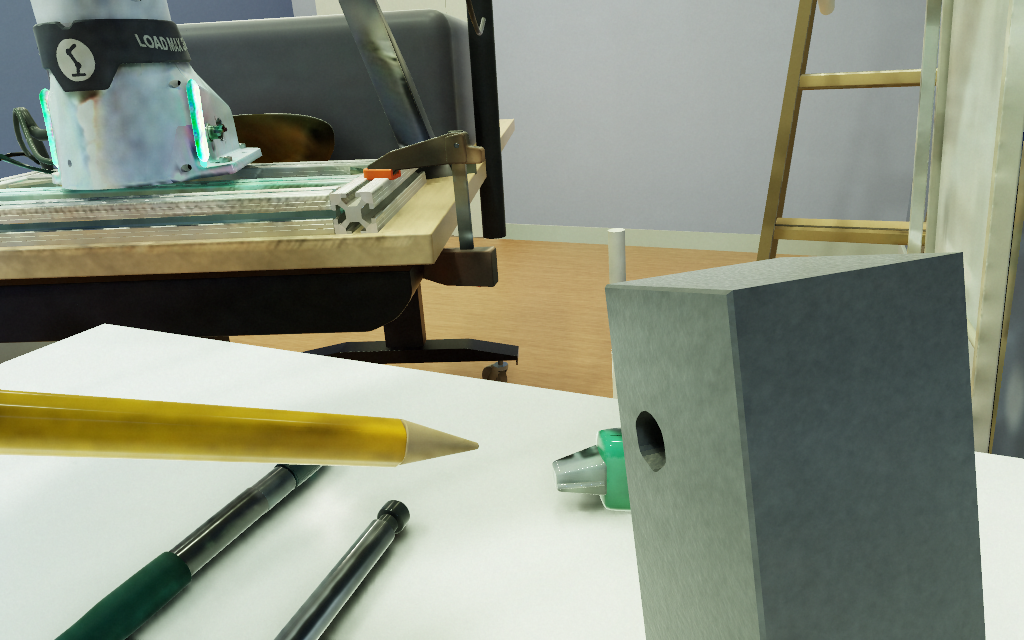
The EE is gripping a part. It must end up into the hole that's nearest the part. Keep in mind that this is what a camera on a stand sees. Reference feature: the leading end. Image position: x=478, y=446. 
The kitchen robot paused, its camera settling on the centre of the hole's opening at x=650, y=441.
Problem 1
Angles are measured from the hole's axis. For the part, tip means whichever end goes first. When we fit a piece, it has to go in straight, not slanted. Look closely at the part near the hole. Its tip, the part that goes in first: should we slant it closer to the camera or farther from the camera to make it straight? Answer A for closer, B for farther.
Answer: A
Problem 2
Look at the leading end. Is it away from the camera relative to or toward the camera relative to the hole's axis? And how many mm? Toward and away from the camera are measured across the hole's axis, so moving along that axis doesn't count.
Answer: Away, 3 mm
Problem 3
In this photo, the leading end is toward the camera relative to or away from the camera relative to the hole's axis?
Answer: Away
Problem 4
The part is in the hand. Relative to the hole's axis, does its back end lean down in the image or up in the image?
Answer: Up
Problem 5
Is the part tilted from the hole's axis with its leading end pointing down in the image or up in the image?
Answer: Down
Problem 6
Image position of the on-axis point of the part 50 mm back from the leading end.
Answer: x=123, y=427
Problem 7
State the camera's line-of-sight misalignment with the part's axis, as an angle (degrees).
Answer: 61°
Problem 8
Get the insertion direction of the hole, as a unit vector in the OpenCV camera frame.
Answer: [0.95, -0.16, 0.26]
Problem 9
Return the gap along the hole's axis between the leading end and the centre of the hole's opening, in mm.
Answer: 28 mm
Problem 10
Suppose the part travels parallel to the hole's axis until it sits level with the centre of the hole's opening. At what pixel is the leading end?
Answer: x=634, y=413
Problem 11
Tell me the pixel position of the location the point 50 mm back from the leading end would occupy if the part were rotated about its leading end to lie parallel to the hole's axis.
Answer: x=137, y=517
